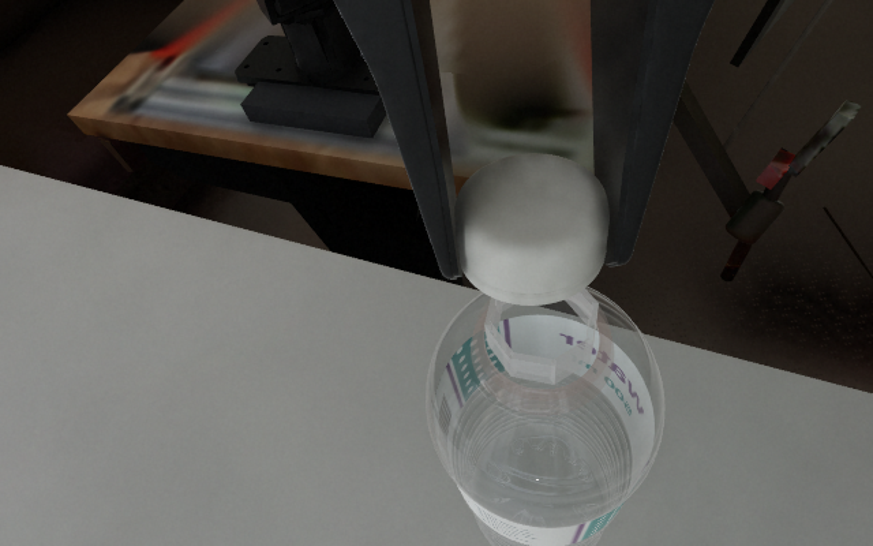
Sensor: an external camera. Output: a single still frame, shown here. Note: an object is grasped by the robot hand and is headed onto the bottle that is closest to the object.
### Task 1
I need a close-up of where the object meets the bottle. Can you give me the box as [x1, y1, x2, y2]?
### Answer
[410, 60, 730, 380]
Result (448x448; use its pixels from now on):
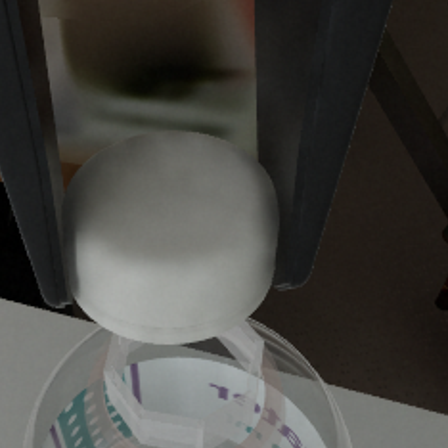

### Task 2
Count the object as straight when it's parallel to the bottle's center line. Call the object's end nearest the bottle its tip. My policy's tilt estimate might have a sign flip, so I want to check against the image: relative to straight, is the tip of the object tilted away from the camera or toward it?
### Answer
The tip is tilted toward the camera.

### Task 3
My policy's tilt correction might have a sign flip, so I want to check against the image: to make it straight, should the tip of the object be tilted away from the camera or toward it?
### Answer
The tip should be tilted away from the camera.

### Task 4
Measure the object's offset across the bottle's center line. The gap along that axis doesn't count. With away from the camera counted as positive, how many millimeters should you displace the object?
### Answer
-8.7 mm

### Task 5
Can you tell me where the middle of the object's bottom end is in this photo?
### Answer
x=167, y=259

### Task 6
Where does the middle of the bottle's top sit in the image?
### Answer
x=182, y=355

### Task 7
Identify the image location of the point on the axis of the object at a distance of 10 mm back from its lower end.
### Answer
x=167, y=209

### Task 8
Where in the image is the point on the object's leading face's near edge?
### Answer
x=166, y=344

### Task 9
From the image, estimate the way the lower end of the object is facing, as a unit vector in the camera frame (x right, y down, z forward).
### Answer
[0.14, 0.61, 0.78]

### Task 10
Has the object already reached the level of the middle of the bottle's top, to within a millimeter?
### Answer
no

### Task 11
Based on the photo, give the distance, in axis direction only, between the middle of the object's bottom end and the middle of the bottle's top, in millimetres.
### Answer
11.7

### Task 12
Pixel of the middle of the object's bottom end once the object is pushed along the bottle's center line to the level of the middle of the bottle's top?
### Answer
x=168, y=305
